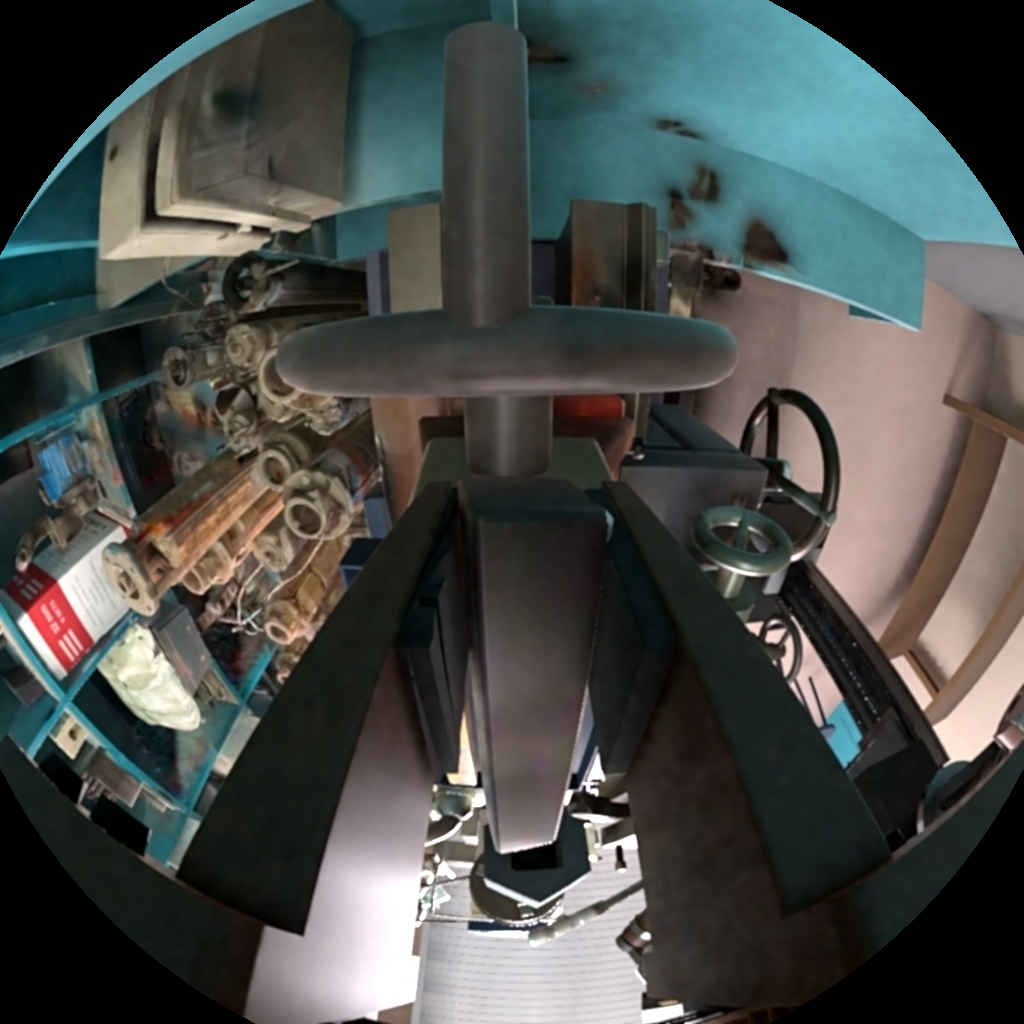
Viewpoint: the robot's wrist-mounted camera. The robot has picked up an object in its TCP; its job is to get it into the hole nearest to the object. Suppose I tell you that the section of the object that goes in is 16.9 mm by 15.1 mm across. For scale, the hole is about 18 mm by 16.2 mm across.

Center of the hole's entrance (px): (536, 849)
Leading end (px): (520, 827)
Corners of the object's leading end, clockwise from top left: (485, 811), (541, 800), (556, 842), (497, 855)
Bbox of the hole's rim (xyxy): [509, 828, 564, 871]
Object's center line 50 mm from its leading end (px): (525, 730)
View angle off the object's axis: 23°
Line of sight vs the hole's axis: 13°
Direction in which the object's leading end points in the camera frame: [-0.01, 0.93, 0.37]

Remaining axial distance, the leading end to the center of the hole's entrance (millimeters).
Unclear from nearly end-on: roughly 22 to 39 mm. A look from the side would help.
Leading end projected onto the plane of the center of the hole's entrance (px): (518, 849)
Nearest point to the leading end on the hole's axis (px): (542, 826)
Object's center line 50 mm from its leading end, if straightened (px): (525, 758)

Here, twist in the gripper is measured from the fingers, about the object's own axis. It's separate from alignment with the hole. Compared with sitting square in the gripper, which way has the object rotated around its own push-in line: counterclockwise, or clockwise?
It has rotated counterclockwise, by 14 degrees.

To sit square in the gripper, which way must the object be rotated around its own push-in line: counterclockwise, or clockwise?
It must be rotated clockwise, by 14 degrees.

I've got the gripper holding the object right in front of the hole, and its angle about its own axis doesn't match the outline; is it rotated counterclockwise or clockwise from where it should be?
It's rotated 11° counterclockwise from where it should be.

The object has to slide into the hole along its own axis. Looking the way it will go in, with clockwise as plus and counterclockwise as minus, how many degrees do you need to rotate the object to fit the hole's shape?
+11°

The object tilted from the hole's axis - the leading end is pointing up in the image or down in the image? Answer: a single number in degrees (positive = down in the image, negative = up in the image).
7
